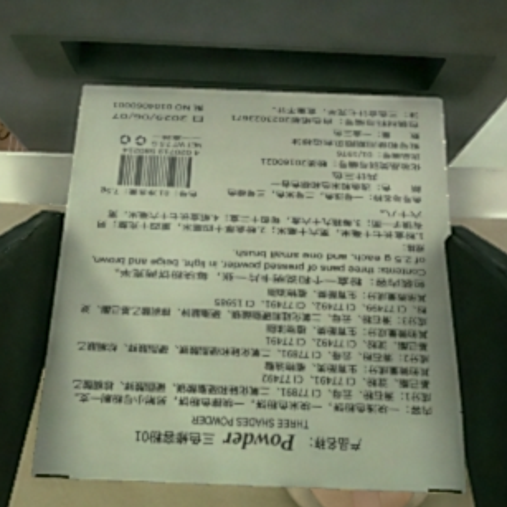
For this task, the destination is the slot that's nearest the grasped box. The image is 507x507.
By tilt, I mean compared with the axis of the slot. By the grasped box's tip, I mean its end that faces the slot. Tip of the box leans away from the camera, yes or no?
Yes
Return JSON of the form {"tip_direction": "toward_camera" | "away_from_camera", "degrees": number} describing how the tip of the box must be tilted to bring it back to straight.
{"tip_direction": "toward_camera", "degrees": 2}
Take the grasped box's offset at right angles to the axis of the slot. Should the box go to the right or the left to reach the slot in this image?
The left
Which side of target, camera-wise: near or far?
Far.
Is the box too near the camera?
No
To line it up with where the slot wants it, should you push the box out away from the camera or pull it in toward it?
Pull in
